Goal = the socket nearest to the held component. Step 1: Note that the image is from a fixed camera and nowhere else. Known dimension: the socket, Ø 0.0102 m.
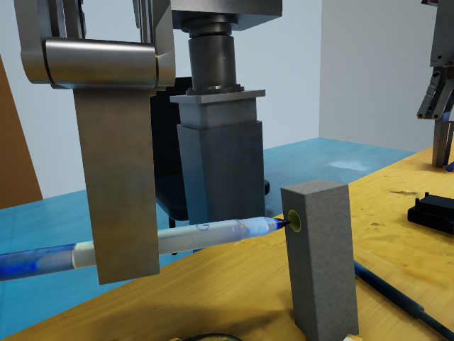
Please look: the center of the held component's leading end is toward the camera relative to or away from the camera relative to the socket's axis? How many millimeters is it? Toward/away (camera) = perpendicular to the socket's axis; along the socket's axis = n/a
toward, 0.1 mm

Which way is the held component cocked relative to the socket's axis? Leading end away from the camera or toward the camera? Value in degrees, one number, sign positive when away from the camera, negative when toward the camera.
+2

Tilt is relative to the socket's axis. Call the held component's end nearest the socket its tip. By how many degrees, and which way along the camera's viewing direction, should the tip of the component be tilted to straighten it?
2° toward the camera
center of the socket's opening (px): (294, 220)
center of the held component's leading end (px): (291, 221)
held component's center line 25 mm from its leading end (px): (245, 229)
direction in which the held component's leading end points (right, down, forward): [0.95, -0.08, 0.31]
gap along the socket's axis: 1.6 mm
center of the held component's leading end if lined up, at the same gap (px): (291, 221)
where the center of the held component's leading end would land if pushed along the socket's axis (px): (294, 220)
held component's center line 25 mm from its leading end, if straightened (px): (245, 233)
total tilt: 5°
